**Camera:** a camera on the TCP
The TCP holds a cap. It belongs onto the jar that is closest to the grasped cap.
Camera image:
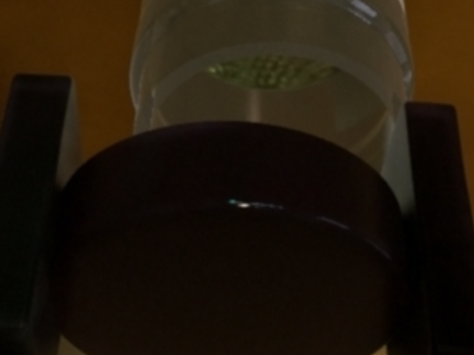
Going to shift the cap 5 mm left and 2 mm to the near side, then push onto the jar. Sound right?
No. That move goes the wrong way. Swing the cap's tail end 4.6 deg to the near side, pivoting on its leading end. Shift the cap 5 mm right and 2 mm to the near side. Then guide it straight on.

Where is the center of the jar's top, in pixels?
(273, 151)

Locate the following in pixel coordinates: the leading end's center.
(232, 232)

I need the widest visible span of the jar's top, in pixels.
278 px

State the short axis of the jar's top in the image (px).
194 px

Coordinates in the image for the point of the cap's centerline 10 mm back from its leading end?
(229, 299)

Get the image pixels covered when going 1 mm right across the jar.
7.2

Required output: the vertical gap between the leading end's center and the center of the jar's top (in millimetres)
13 mm

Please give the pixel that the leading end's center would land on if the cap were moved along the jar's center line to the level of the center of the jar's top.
(234, 159)

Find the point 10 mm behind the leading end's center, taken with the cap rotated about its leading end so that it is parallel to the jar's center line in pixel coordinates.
(229, 296)
